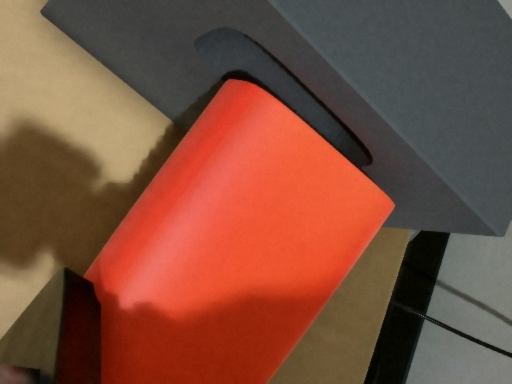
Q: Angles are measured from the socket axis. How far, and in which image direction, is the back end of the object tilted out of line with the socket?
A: 5° to the left
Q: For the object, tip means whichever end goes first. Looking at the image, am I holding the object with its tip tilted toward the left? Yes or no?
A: No
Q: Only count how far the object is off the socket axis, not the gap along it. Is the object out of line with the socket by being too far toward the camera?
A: Yes
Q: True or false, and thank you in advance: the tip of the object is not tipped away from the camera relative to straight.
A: True
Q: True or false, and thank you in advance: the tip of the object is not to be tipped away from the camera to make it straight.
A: False
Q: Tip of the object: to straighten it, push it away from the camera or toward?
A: Away
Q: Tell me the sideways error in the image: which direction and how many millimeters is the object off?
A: Right, 8.8 mm
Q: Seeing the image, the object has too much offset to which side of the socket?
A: The right
